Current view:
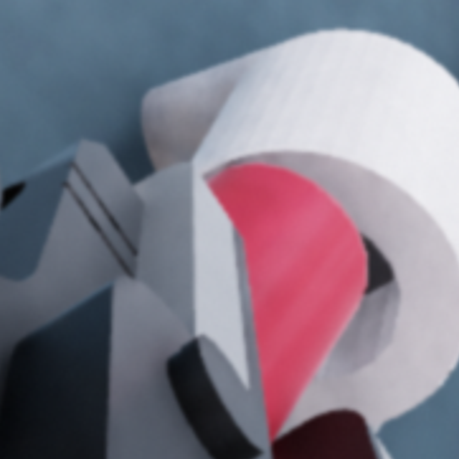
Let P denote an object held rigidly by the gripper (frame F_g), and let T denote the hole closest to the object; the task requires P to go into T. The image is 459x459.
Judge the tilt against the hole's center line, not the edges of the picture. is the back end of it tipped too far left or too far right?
left
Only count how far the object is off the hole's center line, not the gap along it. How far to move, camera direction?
6.7 mm away from the camera.
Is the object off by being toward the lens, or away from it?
Toward the lens, 6.7 mm.
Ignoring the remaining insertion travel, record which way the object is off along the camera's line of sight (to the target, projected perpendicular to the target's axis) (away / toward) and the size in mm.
Toward, 6.7 mm
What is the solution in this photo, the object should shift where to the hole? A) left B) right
B
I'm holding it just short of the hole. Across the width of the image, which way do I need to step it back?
To the right.
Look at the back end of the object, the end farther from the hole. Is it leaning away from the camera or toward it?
Away
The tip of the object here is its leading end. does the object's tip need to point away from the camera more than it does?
yes
